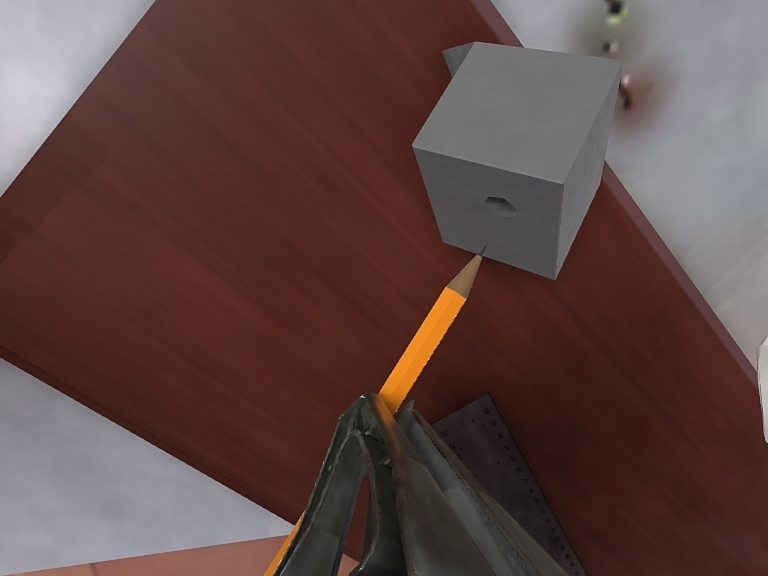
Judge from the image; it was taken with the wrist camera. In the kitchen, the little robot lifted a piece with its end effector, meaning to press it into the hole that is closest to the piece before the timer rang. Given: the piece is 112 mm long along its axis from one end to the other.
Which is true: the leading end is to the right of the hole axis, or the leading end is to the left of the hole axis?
right
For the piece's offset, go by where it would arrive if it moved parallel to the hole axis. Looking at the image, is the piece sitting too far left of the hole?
No
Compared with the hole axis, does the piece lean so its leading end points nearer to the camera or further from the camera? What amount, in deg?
nearer, 12 degrees
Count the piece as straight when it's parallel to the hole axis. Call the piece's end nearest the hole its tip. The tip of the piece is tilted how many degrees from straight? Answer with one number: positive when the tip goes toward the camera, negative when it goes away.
+12°
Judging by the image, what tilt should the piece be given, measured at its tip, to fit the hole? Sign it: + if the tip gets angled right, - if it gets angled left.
-4°
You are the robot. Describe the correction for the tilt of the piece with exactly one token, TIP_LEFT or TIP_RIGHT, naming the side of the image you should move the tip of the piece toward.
TIP_LEFT
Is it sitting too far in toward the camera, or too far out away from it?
Too far out away from it
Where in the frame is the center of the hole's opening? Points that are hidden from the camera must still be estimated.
(500, 207)
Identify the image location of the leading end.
(486, 244)
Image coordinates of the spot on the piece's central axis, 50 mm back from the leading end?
(394, 391)
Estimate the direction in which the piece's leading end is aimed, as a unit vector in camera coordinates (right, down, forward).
[0.54, -0.84, 0.05]
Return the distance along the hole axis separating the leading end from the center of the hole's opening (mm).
11.9 mm
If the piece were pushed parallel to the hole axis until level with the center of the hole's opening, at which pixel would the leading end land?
(503, 212)
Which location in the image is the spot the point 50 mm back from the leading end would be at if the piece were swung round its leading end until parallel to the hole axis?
(406, 398)
